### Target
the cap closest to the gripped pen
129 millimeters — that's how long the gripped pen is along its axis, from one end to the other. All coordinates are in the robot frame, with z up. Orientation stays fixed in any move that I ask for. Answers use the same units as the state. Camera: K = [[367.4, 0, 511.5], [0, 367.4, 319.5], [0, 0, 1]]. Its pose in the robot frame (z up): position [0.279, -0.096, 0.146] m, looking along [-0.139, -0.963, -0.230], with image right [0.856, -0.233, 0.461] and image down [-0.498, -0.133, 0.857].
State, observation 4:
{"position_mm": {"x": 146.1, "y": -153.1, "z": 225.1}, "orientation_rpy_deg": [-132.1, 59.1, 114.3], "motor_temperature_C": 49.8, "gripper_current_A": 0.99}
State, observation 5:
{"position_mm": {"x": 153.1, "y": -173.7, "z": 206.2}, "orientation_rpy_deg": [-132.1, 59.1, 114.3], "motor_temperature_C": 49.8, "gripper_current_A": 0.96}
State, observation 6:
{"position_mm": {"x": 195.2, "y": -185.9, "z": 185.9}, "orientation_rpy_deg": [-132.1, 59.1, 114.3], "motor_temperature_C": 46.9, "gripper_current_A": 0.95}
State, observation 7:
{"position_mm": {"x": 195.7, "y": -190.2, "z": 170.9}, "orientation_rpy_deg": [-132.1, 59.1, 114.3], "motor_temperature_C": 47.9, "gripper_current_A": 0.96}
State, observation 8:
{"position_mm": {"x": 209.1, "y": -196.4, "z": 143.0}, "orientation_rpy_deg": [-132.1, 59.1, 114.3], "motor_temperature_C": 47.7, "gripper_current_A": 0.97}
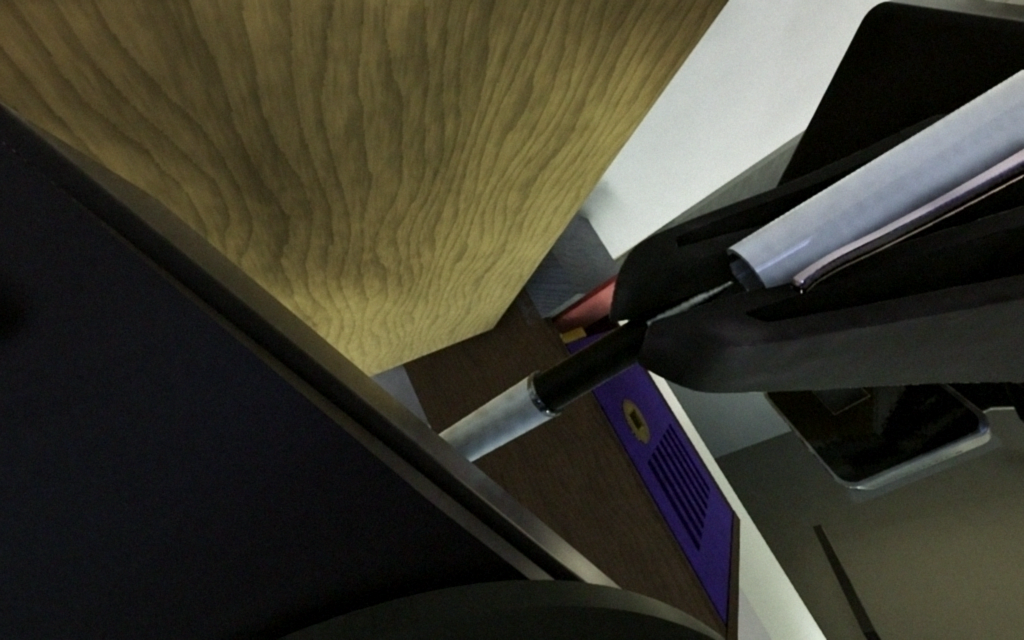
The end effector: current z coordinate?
143.0
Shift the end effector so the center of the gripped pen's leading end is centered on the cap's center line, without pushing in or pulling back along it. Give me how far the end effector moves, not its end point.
{"x": 0.1, "y": -0.7, "z": -0.1}
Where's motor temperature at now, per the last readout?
47.7 C
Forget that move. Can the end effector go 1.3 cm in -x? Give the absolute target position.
{"x": 196.1, "y": -196.4, "z": 143.0}
